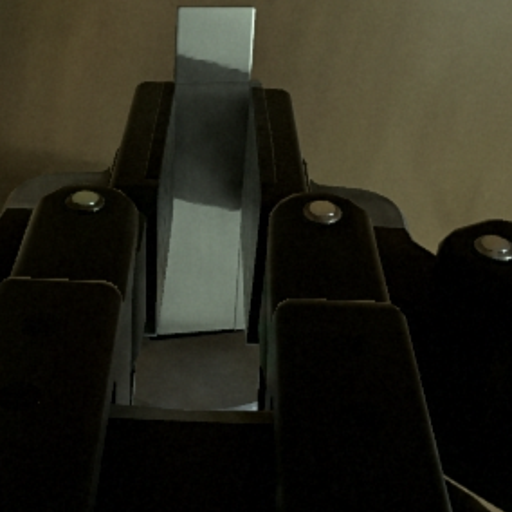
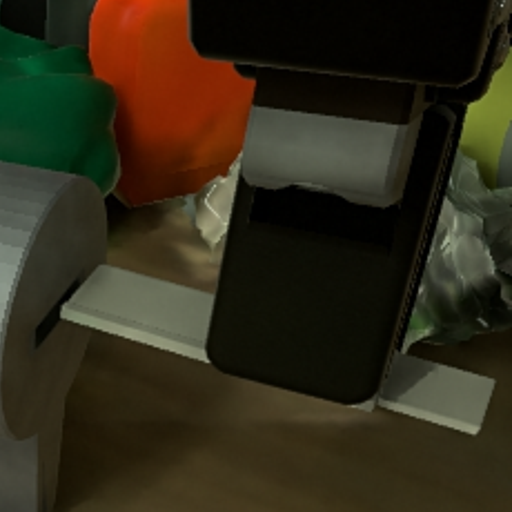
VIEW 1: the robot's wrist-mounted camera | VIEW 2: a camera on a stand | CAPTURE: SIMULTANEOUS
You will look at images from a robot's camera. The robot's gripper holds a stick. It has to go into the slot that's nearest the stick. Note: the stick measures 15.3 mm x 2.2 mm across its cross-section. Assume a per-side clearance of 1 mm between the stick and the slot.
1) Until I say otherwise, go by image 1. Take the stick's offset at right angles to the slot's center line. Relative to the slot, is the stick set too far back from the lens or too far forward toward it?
Too far forward toward the lens, 5 mm.

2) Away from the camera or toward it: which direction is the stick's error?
Toward the camera.

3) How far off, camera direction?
5 mm too close to the camera.

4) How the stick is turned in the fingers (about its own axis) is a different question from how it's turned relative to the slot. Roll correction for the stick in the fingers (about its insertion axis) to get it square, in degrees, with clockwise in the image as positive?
13°

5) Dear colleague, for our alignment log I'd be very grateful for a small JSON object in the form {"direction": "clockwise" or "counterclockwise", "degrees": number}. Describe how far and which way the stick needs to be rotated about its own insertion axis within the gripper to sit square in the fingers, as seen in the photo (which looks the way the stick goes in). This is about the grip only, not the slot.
{"direction": "clockwise", "degrees": 13}

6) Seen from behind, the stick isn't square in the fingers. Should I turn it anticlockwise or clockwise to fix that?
clockwise

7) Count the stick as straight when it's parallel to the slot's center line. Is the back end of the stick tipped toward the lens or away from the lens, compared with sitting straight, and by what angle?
Away from the lens, 3°

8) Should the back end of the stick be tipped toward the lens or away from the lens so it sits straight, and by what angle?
Toward the lens, 3°

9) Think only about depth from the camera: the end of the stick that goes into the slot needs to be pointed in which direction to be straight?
Away from the camera
